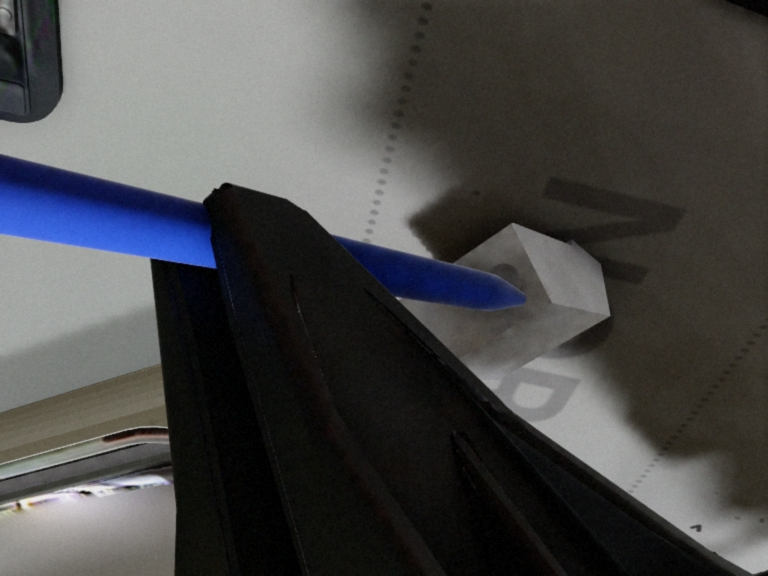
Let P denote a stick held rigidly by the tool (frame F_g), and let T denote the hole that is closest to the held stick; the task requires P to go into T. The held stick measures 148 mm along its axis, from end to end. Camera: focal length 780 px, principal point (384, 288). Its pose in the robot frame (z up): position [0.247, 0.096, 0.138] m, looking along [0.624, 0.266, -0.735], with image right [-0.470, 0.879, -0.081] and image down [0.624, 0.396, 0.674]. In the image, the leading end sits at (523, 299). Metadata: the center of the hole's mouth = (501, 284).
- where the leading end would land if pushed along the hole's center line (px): (535, 302)
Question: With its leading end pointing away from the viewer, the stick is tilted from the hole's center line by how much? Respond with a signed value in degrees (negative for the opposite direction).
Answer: -0.1
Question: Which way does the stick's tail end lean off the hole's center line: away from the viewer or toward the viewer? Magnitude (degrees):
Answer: 0.1 degrees away
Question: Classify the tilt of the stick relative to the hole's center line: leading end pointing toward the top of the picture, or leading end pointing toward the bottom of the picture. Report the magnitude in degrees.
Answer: 0.5 degrees up
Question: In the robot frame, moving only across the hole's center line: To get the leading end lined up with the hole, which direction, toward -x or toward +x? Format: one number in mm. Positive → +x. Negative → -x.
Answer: 3.4
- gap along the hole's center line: 5.1 mm
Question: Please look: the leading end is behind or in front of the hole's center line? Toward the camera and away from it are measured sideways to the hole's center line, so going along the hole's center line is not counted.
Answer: in front
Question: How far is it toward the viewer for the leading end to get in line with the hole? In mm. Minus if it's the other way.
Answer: -7.6
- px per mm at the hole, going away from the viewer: 4.7
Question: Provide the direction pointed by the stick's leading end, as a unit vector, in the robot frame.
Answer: [0.29, 0.77, -0.57]
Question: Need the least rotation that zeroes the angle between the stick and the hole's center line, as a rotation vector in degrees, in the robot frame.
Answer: [0, 0, 0]
